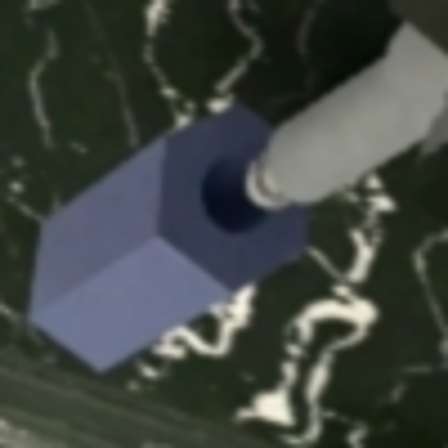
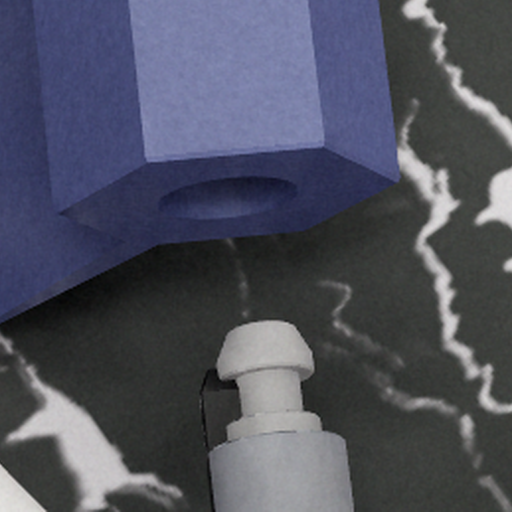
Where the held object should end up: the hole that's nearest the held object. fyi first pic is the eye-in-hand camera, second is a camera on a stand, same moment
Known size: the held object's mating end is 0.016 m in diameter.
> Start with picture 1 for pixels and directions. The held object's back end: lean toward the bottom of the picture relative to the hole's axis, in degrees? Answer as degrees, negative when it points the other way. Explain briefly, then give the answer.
Leading end at (263, 186)
50 mm back along its center line: (413, 91)
If it were straight, that would be at (415, 89)
The difference has a component of 0.7 px toward the bottom of the picture
At about 5.6 px/mm, that's 0.7 / 5.6 = 0.1 mm
Its back end leans asin(0.1 / 50) = 0° that way
Answer: 0
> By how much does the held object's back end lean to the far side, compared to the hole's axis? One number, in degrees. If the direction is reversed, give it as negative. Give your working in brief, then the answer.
Leading end at (263, 186)
50 mm back along its center line: (413, 91)
If it were straight, that would be at (415, 89)
The difference has a component of 3.5 px to the near side
At about 4.18 px/mm, that's 3.5 / 4.18 = 0.8 mm
Its back end leans asin(0.8 / 50) = 1° that way, so its leading end points to the far side
Answer: -1
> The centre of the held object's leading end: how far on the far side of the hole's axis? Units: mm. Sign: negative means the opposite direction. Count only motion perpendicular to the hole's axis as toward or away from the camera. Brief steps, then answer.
Picture 1: leading end at (263, 186), hole at (237, 193)
Picture 2: leading end at (260, 329), hole at (228, 198)
Let g be the gap along the axis, d the offset away from picture 1's camera, and s the offset downward in picture 1
s ≈ 1.6 mm
In picture 1 it looks 4.9 mm out along the axis: 0.58 g + 0.81 d = 4.9
In picture 2 it looks 15.4 mm out along the axis: 0.96 g + 0.24 d - 0.14 s = 15.4
Solving: g = 18.0 mm, d = -6.8 mm
Answer: -6.8
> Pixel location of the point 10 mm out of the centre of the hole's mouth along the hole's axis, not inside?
(263, 176)
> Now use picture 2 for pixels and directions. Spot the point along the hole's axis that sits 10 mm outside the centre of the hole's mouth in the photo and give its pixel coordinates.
(237, 280)
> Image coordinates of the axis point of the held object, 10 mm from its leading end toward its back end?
(270, 414)
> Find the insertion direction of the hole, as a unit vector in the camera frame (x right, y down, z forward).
[-0.12, -0.94, 0.31]
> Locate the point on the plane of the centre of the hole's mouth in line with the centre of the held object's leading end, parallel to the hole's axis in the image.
(243, 180)
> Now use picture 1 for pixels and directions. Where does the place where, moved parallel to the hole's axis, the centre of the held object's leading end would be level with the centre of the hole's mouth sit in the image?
(216, 216)
